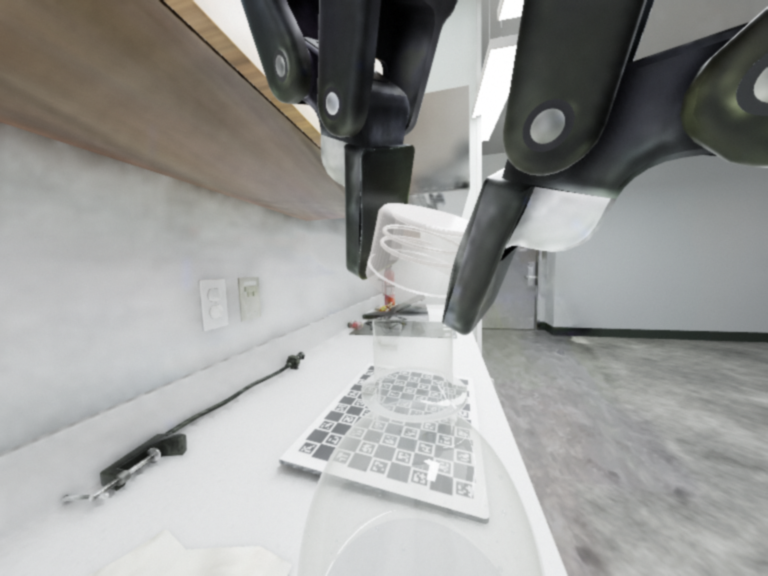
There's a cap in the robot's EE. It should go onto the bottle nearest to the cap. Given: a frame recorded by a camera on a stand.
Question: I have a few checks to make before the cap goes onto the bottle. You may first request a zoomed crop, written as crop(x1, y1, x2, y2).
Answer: crop(290, 180, 560, 450)
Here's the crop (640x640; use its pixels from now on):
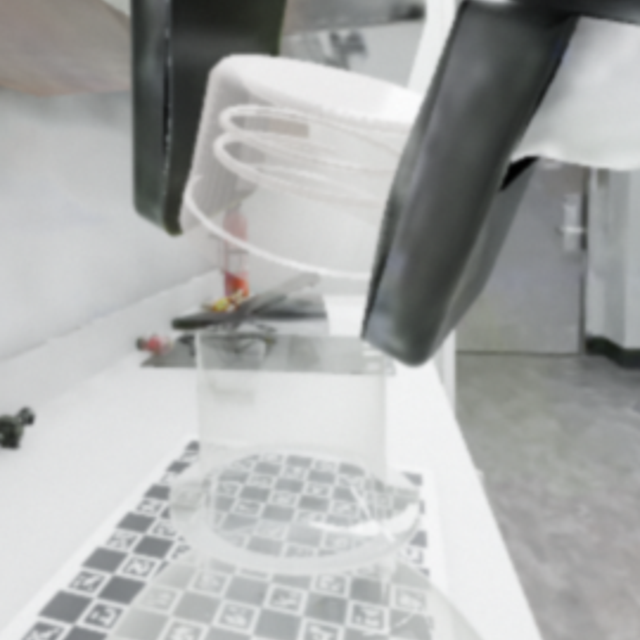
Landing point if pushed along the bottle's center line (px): (303, 469)
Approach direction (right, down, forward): [0.03, 1.00, 0.08]
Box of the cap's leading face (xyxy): [179, 190, 418, 306]
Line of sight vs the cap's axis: 67°

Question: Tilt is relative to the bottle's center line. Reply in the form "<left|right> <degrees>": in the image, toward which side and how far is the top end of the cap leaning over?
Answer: right 16

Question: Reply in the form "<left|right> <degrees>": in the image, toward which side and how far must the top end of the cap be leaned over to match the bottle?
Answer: left 16
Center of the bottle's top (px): (291, 478)
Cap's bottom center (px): (299, 239)

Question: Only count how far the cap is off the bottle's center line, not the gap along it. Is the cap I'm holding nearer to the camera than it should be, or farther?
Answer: It's farther than it should be.

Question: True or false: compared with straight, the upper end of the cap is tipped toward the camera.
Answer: True

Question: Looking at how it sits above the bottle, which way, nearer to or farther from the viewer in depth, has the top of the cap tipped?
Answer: Toward the viewer
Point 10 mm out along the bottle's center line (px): (290, 401)
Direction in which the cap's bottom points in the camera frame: [-0.20, 0.87, 0.45]
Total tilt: 26°
